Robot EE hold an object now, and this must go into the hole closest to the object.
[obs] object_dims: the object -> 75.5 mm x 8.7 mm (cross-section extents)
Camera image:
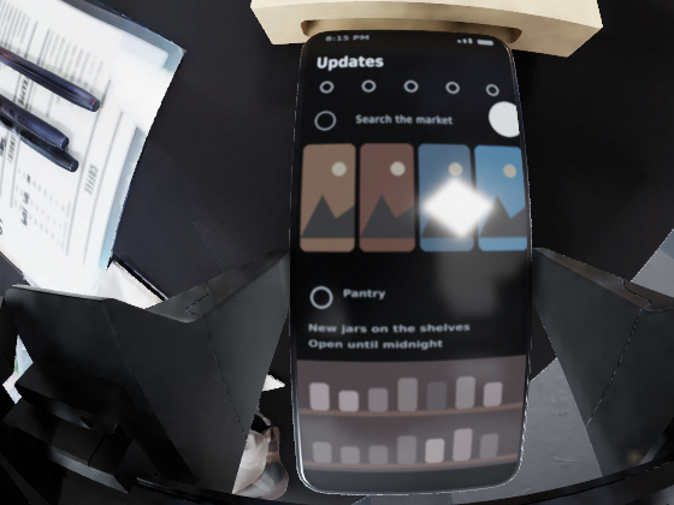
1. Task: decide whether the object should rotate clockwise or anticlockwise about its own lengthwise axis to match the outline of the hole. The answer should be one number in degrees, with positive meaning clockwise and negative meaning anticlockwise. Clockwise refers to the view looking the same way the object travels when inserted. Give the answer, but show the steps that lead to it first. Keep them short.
Across its leading end, its midline runs from (316, 35) to (496, 39)
Matched to the hole, that would run from (316, 34) to (496, 39)
So it's rolled about 1° anticlockwise
Answer: +1
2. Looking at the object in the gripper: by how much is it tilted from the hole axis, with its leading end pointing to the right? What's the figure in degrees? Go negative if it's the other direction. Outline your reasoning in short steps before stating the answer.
Leading end at (407, 33)
50 mm back along its center line: (411, 163)
If it were straight, that would be at (409, 167)
The difference has a component of 2.4 px to the right
At about 3.09 px/mm, that's 2.4 / 3.09 = 0.8 mm
Its rear end leans asin(0.8 / 50) = 1° that way, so its leading end points to the left
Answer: -1
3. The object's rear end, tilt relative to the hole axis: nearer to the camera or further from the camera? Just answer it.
nearer
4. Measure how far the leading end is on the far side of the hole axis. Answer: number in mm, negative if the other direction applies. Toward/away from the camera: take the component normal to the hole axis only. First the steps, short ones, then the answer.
Leading end at (407, 33), hole at (413, 27)
Gap along the axis ≈ 1.3 mm
Pushed straight in, it lands at (407, 30)
Its miss has a component of 2.9 px further from the camera
Scale that way ≈ 1.32 px/mm
Offset = 2.9 / 1.32 = 2.2 mm
Answer: +2.2
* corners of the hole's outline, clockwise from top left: (298, 20), (525, 29), (513, 44), (305, 37)
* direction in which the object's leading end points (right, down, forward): [0.00, -0.99, 0.11]
